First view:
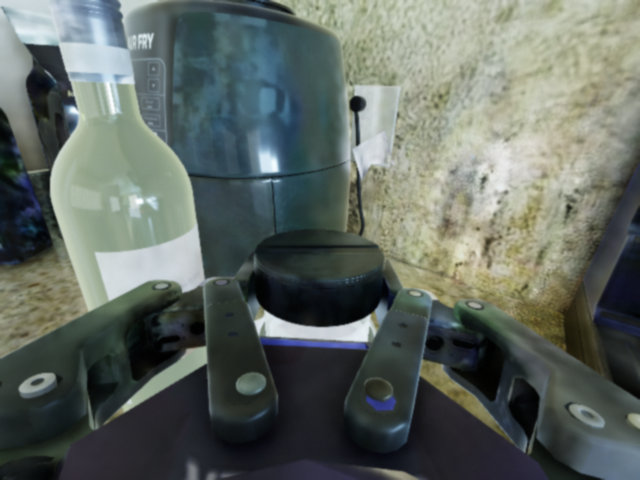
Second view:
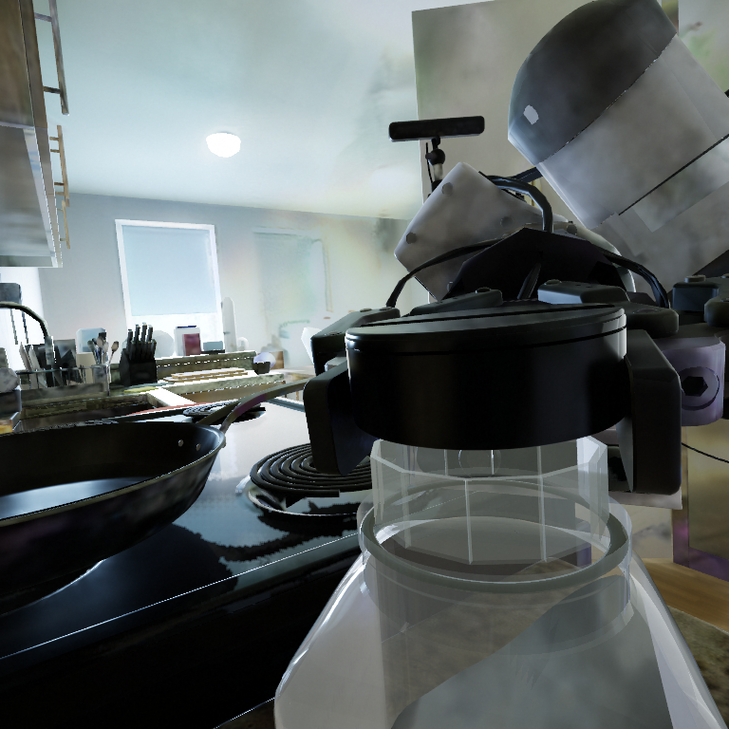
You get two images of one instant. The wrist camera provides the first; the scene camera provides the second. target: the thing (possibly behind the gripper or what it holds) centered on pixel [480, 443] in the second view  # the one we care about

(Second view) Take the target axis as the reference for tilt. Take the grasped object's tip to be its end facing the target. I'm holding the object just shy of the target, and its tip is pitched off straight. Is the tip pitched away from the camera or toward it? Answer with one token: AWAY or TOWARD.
AWAY
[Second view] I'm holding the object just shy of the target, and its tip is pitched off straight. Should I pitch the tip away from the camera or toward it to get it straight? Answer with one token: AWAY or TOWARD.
TOWARD
